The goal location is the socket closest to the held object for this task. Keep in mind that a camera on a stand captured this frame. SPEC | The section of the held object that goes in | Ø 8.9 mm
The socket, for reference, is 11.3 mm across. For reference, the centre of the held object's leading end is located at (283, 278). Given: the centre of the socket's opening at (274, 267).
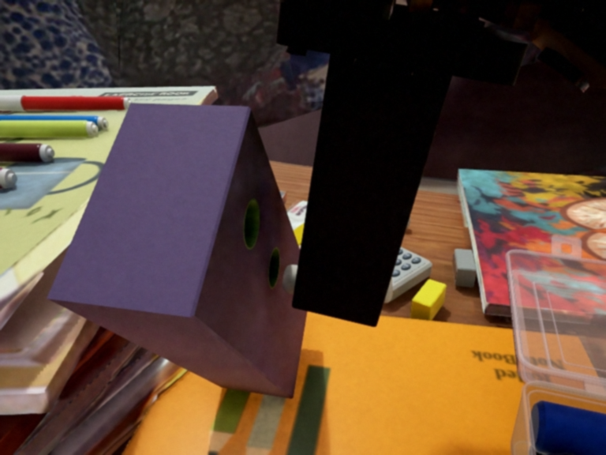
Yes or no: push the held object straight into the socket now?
No. Shift the held object 3 mm up in the image and 2 mm towards the camera. Then slide it straight in.

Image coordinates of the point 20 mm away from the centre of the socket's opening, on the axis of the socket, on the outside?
(341, 274)

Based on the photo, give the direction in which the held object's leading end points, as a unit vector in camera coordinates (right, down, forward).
[-0.98, -0.06, 0.20]

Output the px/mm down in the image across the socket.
3.4

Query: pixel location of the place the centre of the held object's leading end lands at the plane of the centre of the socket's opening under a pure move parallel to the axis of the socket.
(274, 277)

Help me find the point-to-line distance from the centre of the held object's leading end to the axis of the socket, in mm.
3

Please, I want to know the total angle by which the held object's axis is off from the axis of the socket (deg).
1
